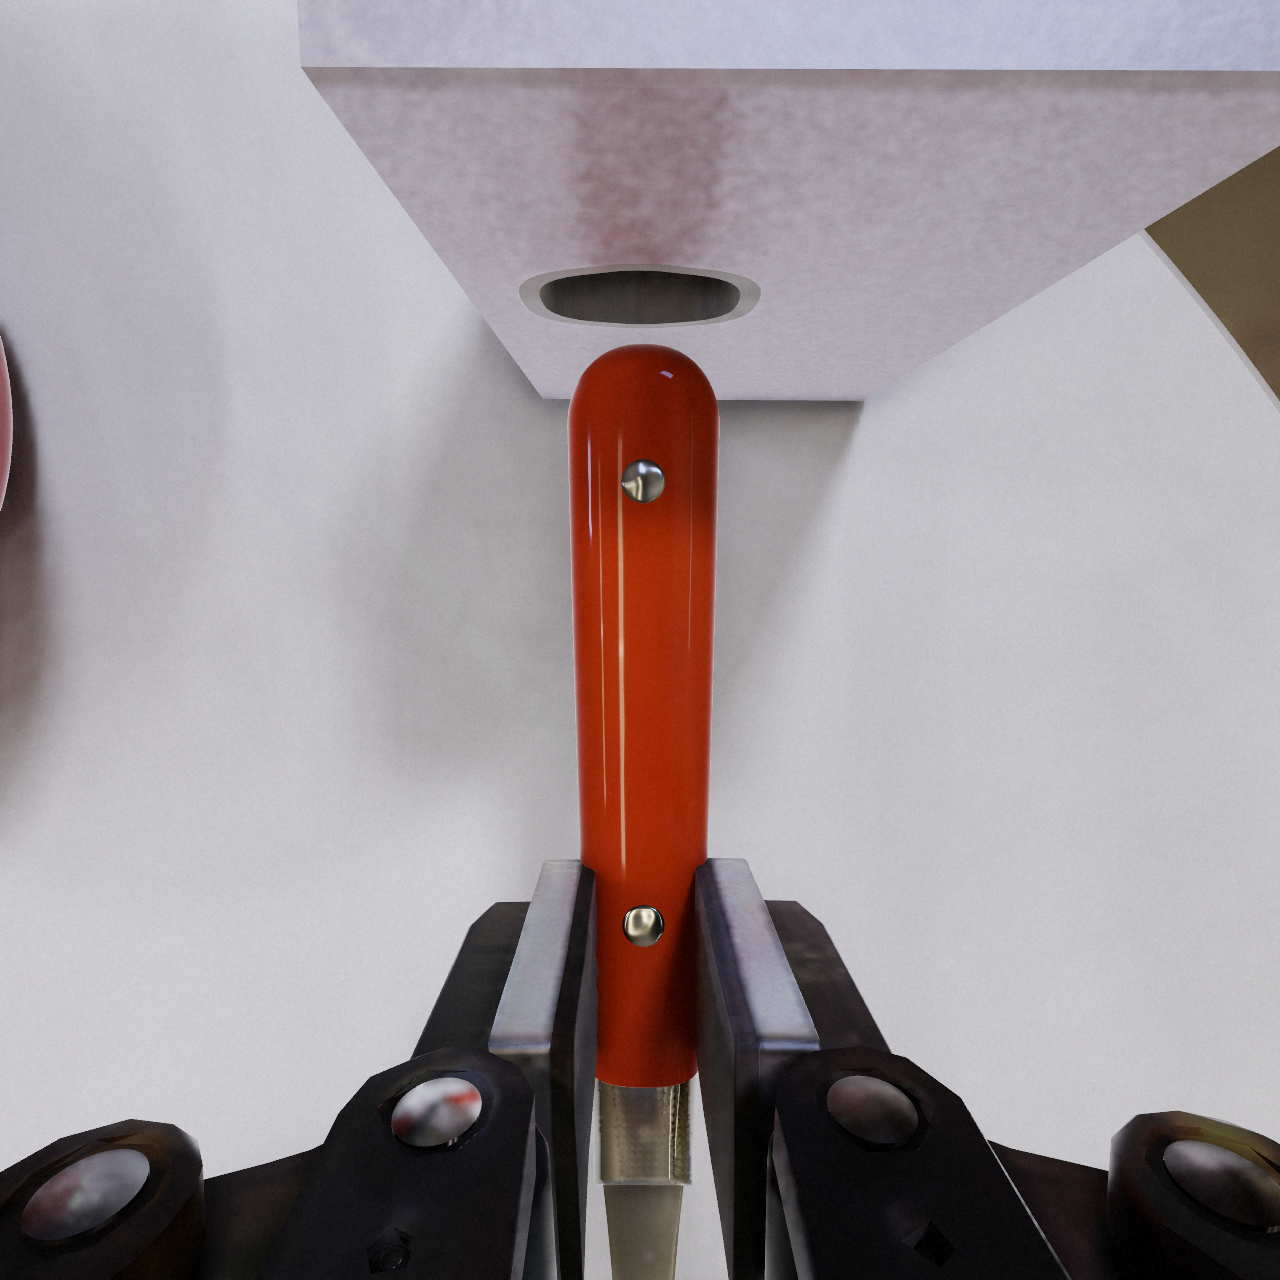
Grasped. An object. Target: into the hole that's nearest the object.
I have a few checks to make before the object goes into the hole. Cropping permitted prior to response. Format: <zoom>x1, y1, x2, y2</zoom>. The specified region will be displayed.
<zoom>210, 130, 980, 900</zoom>
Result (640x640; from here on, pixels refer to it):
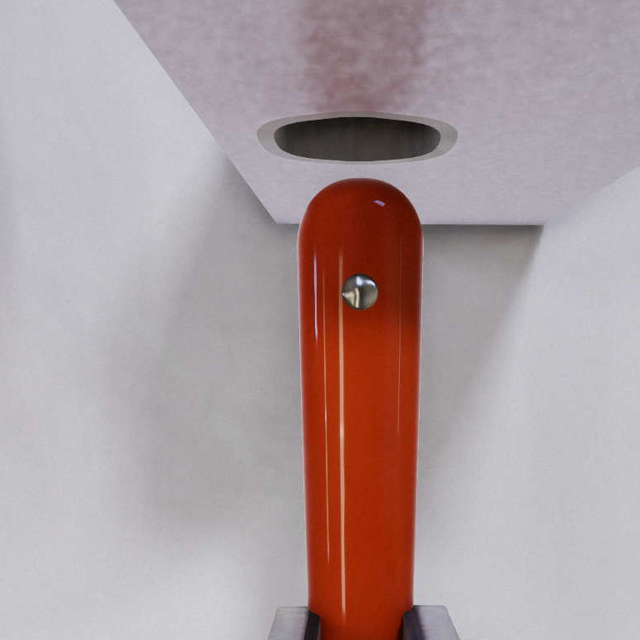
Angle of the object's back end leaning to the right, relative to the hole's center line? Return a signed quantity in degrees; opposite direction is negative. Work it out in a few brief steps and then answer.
Leading end at (360, 181)
50 mm back along its center line: (359, 529)
If it were straight, that would be at (358, 521)
The difference has a component of 1.6 px to the right
At about 6.66 px/mm, that's 1.6 / 6.66 = 0.2 mm
Its back end leans asin(0.2 / 50) = 0° that way
Final answer: 0
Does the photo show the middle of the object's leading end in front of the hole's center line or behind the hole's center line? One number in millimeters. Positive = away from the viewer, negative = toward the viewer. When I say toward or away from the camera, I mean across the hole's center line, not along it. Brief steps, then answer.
Leading end at (360, 181), hole at (357, 141)
Gap along the axis ≈ 5.4 mm
Pushed straight in, it lands at (360, 140)
Its miss has a component of 1.0 px toward the viewer
Scale that way ≈ 2.28 px/mm
Offset = 1.0 / 2.28 = 0.4 mm
Final answer: -0.4
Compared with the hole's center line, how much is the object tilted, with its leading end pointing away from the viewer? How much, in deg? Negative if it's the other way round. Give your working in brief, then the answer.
If it were straight, the object would be seen about 76° from end-on
It's seen about 71° from end-on
Its back end leans 76 - 71 = 5° toward the viewer, so its leading end points away from the viewer
Final answer: 5
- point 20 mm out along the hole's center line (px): (356, 286)
